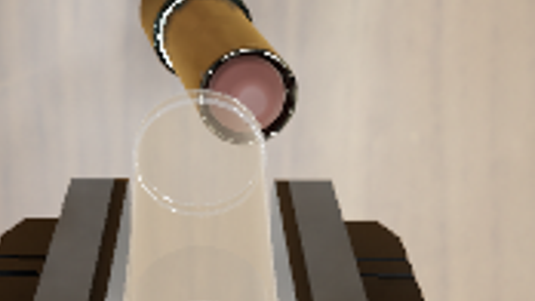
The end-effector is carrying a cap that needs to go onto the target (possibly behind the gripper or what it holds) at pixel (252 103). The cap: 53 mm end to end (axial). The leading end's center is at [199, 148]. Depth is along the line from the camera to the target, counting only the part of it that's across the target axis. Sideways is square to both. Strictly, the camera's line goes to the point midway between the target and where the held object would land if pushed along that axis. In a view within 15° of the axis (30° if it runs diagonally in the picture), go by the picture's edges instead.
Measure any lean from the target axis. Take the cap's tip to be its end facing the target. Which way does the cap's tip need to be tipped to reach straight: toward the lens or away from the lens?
Away from the lens, by 2°.

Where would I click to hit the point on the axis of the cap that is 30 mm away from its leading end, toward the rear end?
[200, 262]

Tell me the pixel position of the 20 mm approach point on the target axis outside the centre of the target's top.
[283, 146]

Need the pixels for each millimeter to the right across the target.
6.9

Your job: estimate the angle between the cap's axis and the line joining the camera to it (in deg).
26°

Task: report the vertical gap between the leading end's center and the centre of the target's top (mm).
8 mm

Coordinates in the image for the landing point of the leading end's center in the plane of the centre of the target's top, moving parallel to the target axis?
[190, 131]

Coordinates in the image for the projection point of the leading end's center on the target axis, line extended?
[264, 119]

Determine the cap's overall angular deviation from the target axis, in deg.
12°
